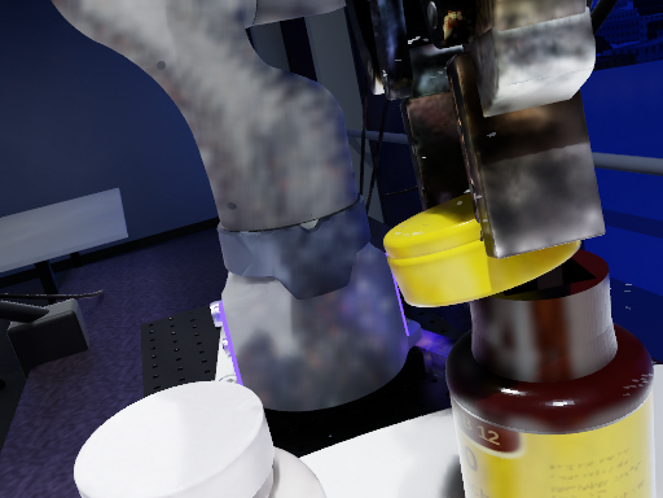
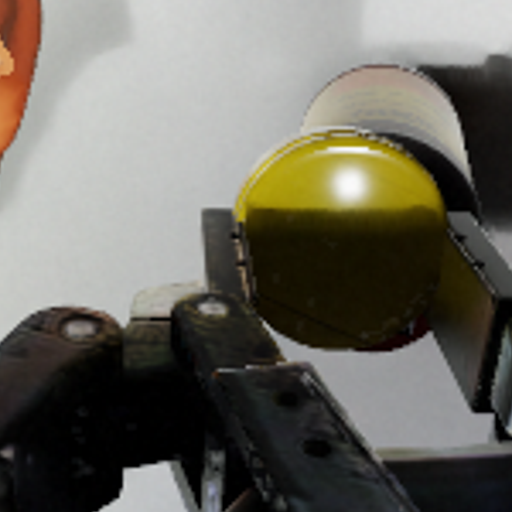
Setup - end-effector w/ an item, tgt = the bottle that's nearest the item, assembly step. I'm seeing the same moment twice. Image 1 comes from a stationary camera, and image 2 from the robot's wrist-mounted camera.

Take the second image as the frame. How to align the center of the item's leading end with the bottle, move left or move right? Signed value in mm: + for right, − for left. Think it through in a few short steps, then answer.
Leading end at (333, 228), bottle at (372, 284)
Gap along the axis ≈ 7.5 mm
Pushed straight on, it lands at (335, 214)
Its miss has a component of 45.0 px left
Scale that way ≈ 4.89 px/mm
Offset = 45.0 / 4.89 = 9.2 mm
Final answer: 9.2

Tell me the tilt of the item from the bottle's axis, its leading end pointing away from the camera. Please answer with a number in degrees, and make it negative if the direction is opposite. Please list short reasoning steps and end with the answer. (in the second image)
Leading end at (333, 228)
10 mm back along its center line: (340, 241)
If it were straight, that would be at (329, 249)
The difference has a component of 8.4 px towards the camera
At about 5.03 px/mm, that's 8.4 / 5.03 = 1.7 mm
Its rear end leans asin(1.7 / 10) = 10° that way, so its leading end points away from the camera
Final answer: 10

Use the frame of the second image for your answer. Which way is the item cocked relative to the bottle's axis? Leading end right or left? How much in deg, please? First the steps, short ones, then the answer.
Leading end at (333, 228)
10 mm back along its center line: (340, 241)
If it were straight, that would be at (329, 249)
The difference has a component of 10.4 px right
At about 5.44 px/mm, that's 10.4 / 5.44 = 1.9 mm
Its rear end leans asin(1.9 / 10) = 11° that way, so its leading end points left
Final answer: Left, 11 deg

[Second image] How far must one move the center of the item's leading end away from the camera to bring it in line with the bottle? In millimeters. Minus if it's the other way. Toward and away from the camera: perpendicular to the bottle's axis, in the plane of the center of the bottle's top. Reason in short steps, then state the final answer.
The second image: leading end at (333, 228), bottle at (372, 284)
The first image: leading end at (488, 268), bottle at (534, 271)
Let g be the gap along the axis, d the offset away from the second image's camera, and s the offset to the right in the second image
s ≈ -9.2 mm
In the second image it looks -10.1 mm out along the axis: 0.43 g + 0.9 d + 0.05 s = -10.1
In the first image it looks 1.4 mm out along the axis: 0.92 g + 0.15 d + 0.36 s = 1.4
Solving: g = 7.4 mm, d = -14.3 mm
Final answer: 14.3
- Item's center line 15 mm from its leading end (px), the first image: (465, 205)
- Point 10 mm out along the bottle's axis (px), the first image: (531, 232)
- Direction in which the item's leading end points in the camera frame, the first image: [0.37, 0.92, 0.13]
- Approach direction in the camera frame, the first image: [0.19, 0.93, 0.32]
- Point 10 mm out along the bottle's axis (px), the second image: (371, 306)
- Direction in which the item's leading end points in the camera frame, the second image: [0.07, -0.17, 0.98]
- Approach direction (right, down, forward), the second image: [0.26, -0.32, 0.91]
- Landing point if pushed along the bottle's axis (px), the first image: (492, 298)

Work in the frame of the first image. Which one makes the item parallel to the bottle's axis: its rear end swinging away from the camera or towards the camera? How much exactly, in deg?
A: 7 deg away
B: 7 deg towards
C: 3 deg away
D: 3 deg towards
B

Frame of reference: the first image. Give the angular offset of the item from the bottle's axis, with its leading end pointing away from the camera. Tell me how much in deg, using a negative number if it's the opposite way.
-7

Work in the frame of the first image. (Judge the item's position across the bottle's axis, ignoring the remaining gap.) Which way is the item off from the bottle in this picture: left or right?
left

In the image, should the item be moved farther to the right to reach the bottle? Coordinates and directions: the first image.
Yes
